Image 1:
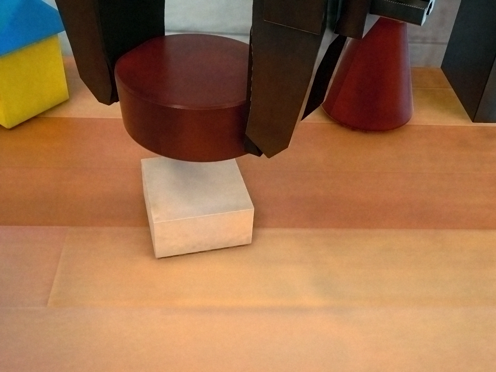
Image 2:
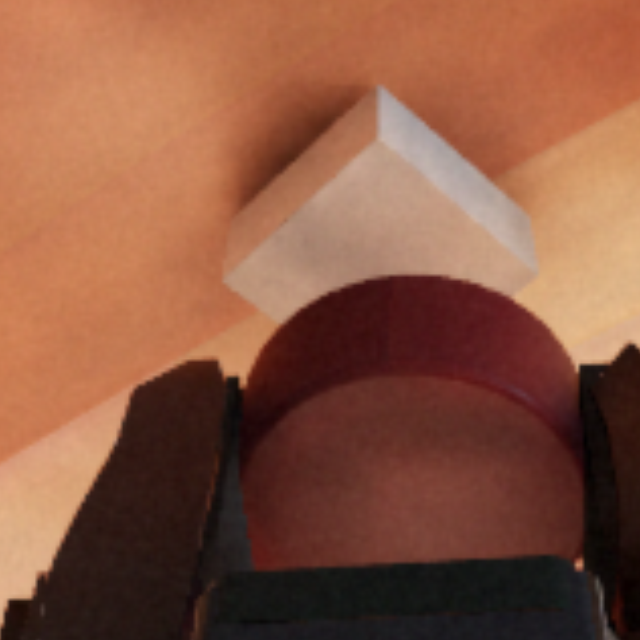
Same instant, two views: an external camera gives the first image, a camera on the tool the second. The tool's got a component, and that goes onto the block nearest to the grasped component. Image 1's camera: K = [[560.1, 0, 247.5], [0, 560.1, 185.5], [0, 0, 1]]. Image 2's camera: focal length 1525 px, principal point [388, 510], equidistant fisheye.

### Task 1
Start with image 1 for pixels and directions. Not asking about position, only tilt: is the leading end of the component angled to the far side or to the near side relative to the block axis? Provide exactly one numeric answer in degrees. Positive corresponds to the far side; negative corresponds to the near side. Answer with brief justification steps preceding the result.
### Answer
If it were straight, the component would be seen about 56° from end-on
It's seen about 58° from end-on
Its back end leans 58 - 56 = 2° to the far side, so its leading end points to the near side
So: -2

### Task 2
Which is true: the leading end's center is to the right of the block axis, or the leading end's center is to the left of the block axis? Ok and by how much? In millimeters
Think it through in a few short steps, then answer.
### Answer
Leading end at [200, 120], block at [195, 182]
Gap along the axis ≈ 25.7 mm
Pushed straight on, it lands at [200, 192]
Its miss has a component of 5.0 px right
Scale that way ≈ 3.35 px/mm
Offset = 5.0 / 3.35 = 1.5 mm
So: Right, 1.5 mm

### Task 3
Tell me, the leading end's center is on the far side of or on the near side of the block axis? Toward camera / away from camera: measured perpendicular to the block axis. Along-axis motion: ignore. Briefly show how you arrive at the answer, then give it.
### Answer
Image 1: leading end at [200, 120], block at [195, 182]
Image 2: leading end at [413, 418], block at [380, 277]
Let g be the gap along the axis, d the offset away from image 1's camera, and s the offset to the right in image 1
s ≈ 1.5 mm
In image 1 it looks 16.6 mm out along the axis: 0.76 g + 0.65 d = 16.6
In image 2 it looks 16.4 mm out along the axis: 0.55 g - 0.69 d - 0.48 s = 16.4
Solving: g = 25.6 mm, d = -4.4 mm
So: Near side

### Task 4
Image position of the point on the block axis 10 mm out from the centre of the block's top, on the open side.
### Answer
[195, 156]

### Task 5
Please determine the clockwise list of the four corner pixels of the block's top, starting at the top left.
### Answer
[139, 158], [231, 148], [255, 208], [152, 223]

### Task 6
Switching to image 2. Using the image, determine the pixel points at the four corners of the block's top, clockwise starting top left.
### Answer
[218, 281], [378, 134], [542, 276], [381, 405]

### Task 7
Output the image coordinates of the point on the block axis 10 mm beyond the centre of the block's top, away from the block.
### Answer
[380, 322]

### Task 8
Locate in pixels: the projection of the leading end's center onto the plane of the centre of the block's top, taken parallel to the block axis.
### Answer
[409, 295]
